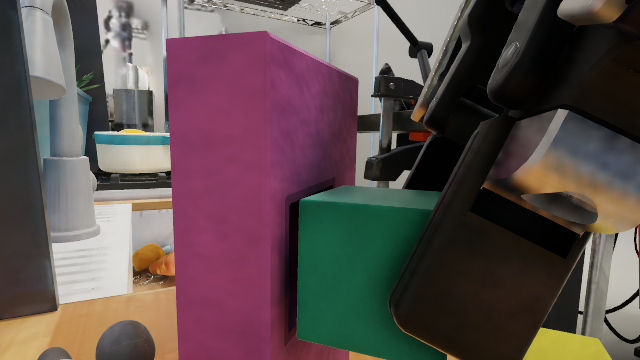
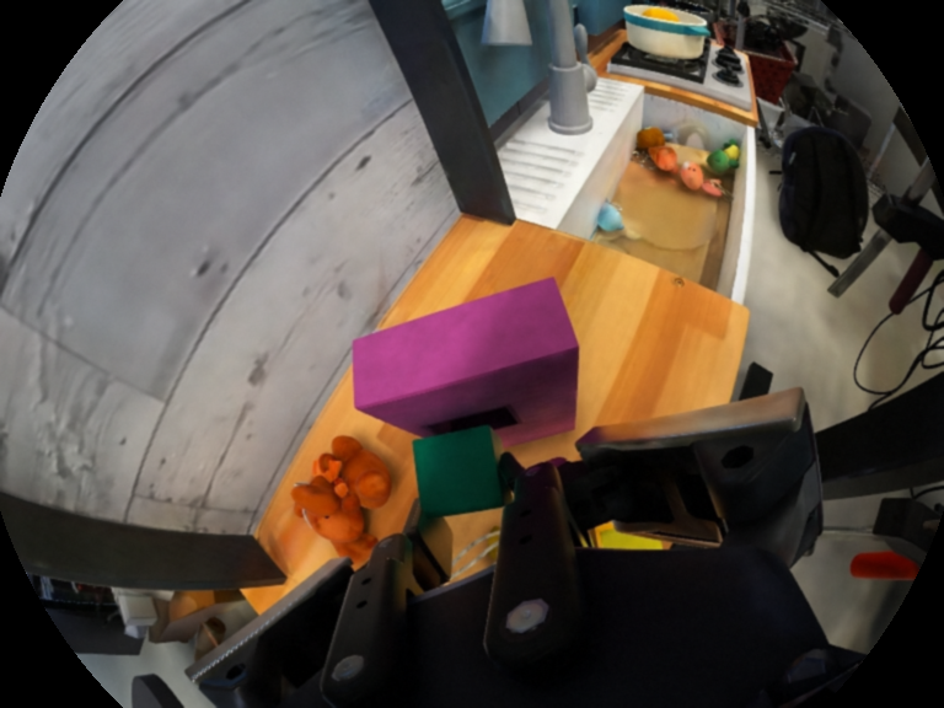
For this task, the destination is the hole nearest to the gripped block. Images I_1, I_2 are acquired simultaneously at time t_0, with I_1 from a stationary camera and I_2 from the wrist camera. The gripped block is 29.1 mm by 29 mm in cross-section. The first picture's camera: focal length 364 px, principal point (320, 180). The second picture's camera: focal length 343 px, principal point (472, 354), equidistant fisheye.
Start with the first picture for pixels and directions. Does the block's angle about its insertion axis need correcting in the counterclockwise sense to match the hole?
Yes.

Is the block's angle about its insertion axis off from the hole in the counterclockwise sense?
No.

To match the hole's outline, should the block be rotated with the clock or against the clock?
against

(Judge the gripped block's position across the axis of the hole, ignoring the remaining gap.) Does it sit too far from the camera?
No.

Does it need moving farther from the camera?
Yes.
